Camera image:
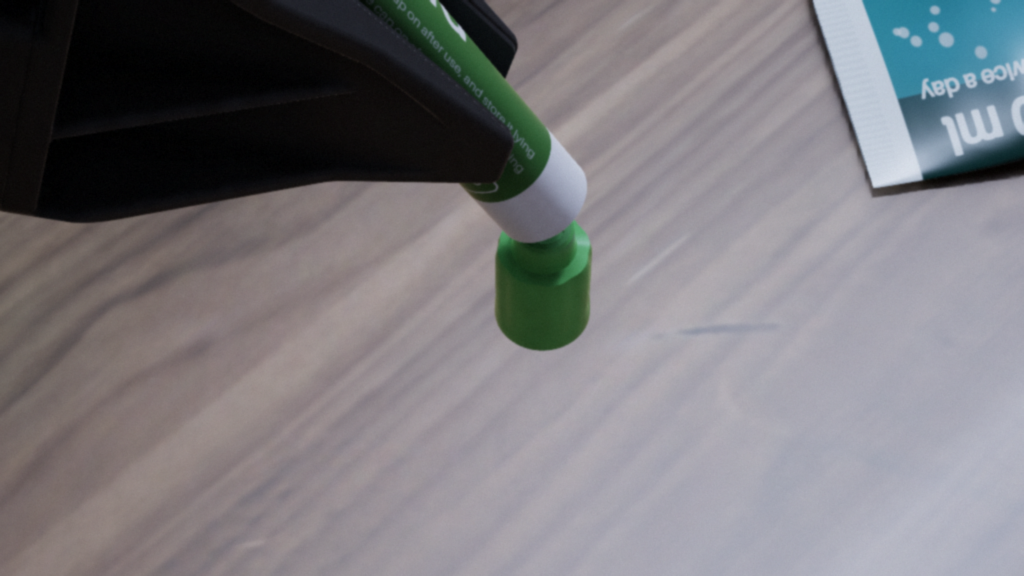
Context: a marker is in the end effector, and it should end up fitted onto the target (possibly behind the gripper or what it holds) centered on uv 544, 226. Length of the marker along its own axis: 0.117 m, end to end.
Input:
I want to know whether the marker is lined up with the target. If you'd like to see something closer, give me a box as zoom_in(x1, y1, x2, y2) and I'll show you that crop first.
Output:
zoom_in(460, 140, 630, 310)
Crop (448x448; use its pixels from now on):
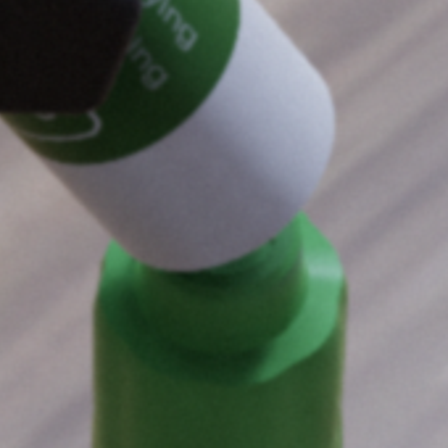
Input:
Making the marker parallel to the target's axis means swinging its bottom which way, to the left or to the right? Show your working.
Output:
Bottom at (221, 162)
10 mm back along its center line: (150, 82)
If it were straight, that would be at (223, 74)
The difference has a component of 73.7 px to the left
At about 15.52 px/mm, that's 73.7 / 15.52 = 4.7 mm
Its top leans asin(4.7 / 10) = 28° that way, so its bottom points to the right
So: left
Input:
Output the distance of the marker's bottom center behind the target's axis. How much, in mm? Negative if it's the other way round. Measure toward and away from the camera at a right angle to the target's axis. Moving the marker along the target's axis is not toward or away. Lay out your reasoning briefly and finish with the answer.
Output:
Bottom at (221, 162), target at (222, 229)
Gap along the axis ≈ 7.7 mm
Pushed straight on, it lands at (220, 229)
Its miss has a component of 0.5 px toward the viewer
Scale that way ≈ 12.49 px/mm
Offset = 0.5 / 12.49 = 0.0 mm
So: 0.0
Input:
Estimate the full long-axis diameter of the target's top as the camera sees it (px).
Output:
160 px
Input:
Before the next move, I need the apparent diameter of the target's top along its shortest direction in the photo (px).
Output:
131 px
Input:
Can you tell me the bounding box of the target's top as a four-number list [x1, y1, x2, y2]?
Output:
[143, 163, 301, 295]
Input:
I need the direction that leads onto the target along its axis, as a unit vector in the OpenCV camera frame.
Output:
[-0.01, 0.55, 0.84]
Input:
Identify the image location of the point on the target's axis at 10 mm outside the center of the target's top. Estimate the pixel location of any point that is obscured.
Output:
(224, 142)
